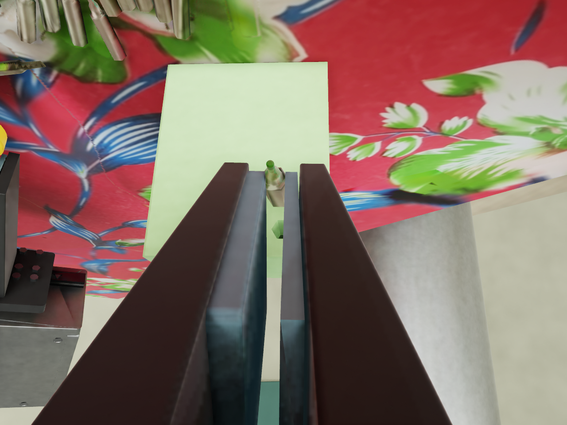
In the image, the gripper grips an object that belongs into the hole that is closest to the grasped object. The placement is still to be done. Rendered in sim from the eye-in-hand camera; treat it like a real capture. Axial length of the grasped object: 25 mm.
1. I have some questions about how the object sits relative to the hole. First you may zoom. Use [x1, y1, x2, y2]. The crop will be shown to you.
[170, 60, 400, 290]
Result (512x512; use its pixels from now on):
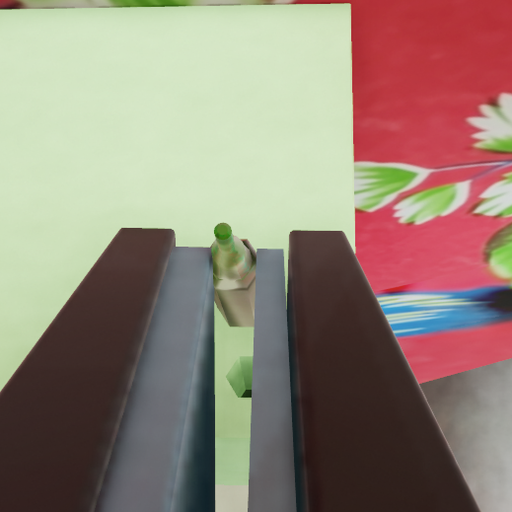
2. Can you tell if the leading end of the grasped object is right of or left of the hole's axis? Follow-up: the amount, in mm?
right, 0.4 mm
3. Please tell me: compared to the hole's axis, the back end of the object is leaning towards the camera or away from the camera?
towards
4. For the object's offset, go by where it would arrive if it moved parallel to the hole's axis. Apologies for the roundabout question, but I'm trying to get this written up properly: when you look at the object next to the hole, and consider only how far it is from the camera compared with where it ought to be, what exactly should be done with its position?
Move it farther from the camera
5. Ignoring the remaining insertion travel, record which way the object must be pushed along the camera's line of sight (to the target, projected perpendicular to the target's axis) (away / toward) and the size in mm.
Away, 2.7 mm
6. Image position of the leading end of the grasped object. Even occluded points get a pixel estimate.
(243, 308)
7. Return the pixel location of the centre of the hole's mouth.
(251, 376)
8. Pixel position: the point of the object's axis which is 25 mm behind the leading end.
(222, 229)
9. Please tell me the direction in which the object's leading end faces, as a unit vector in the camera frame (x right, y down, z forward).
[0.04, 0.17, 0.98]
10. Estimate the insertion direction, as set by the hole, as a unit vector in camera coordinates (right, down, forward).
[0.05, 0.33, 0.94]
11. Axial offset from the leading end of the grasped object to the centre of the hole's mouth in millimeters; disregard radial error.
30.4 mm
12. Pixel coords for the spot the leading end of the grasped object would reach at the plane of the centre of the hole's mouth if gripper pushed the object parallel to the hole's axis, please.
(258, 397)
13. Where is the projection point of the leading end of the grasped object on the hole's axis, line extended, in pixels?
(234, 281)
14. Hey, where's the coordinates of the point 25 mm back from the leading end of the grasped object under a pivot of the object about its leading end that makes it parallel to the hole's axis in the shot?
(220, 172)
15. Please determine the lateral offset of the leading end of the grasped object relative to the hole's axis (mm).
2.8 mm
